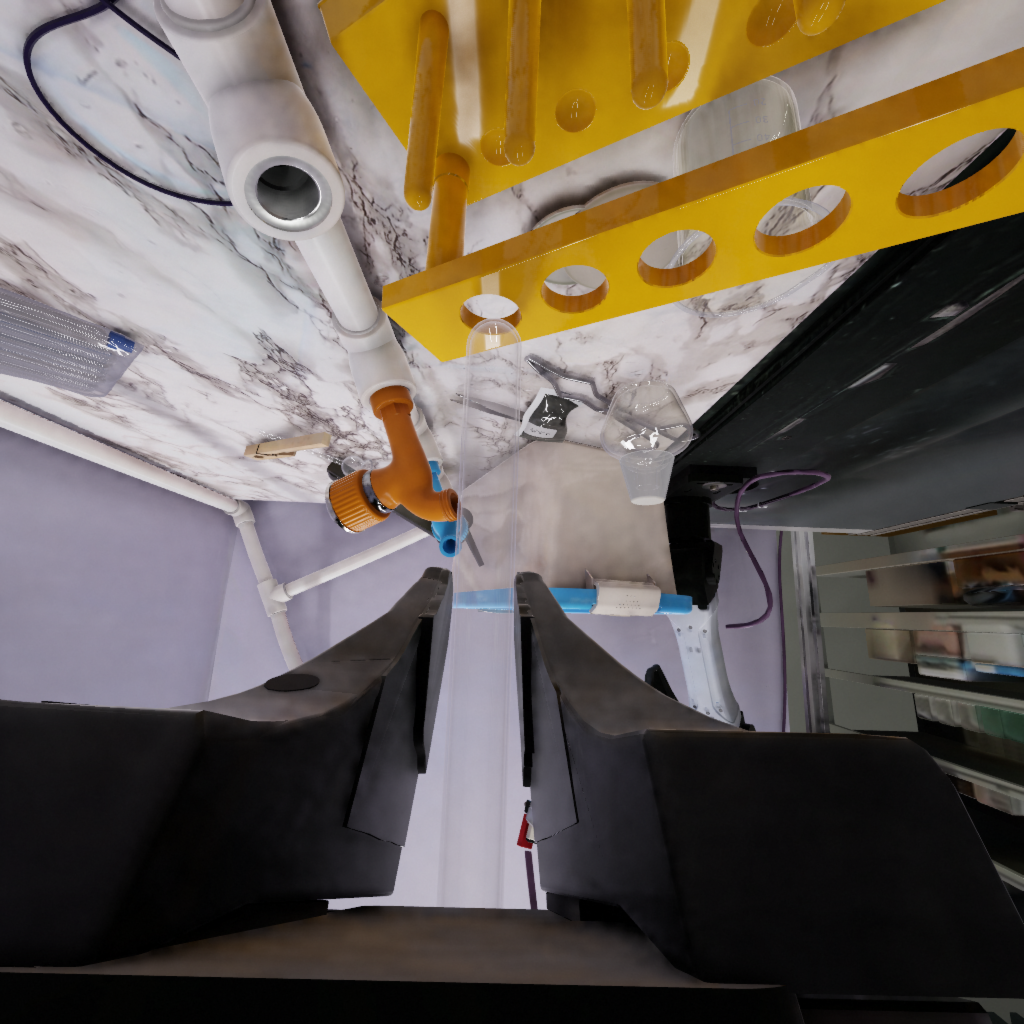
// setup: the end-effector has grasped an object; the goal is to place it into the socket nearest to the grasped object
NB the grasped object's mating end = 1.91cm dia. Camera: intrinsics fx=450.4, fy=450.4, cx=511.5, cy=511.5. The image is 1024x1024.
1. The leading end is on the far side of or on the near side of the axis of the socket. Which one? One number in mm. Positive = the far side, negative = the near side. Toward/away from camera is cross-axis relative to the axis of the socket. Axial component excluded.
-3
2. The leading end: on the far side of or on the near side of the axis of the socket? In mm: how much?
near side, 3 mm
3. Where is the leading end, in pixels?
[495, 322]
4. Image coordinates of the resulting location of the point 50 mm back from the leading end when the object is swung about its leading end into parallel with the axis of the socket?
[489, 455]
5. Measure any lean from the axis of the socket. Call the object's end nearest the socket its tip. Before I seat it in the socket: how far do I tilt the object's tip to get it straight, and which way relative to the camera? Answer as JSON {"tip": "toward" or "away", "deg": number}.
{"tip": "away", "deg": 4}
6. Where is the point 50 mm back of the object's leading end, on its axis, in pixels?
[489, 458]
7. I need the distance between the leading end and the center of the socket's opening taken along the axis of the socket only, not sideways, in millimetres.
5 mm
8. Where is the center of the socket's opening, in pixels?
[490, 315]
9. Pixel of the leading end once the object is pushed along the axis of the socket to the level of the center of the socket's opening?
[495, 311]
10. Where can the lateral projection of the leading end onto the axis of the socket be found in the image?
[490, 327]
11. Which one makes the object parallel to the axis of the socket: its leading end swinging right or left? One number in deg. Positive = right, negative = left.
0
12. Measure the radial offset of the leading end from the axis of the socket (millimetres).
3 mm
